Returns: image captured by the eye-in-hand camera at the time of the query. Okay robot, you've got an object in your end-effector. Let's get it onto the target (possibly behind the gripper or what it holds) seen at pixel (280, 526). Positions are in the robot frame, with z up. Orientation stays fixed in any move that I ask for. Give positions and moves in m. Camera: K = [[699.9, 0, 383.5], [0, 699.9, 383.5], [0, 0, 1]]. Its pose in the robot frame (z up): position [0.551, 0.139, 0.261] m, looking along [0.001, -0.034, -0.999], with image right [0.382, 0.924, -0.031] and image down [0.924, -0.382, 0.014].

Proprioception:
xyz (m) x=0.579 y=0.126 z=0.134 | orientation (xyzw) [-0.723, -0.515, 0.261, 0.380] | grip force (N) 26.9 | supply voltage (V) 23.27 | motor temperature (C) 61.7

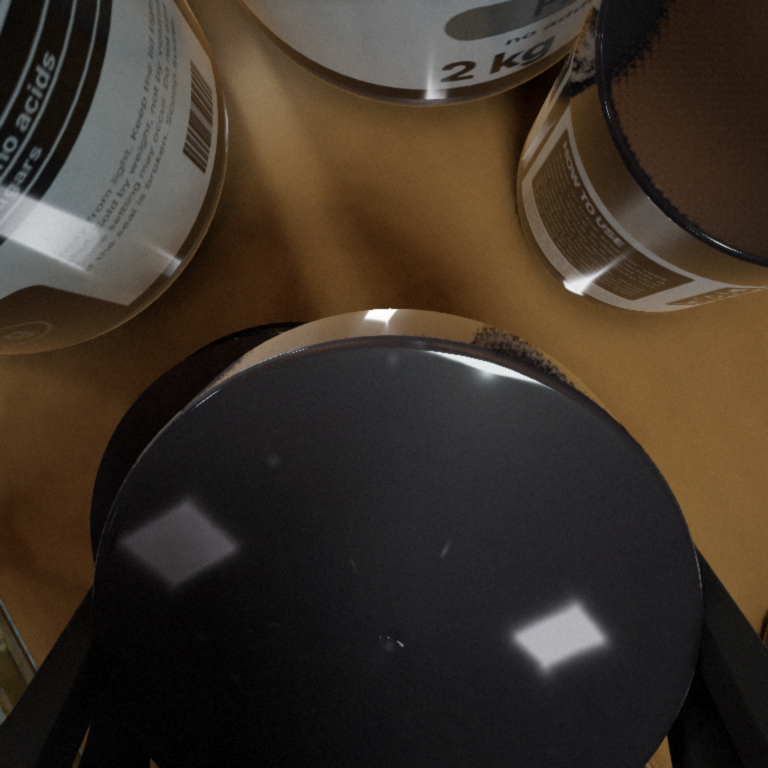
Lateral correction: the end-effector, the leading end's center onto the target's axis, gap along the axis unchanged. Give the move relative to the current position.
x=-0.010 y=-0.023 z=0.000
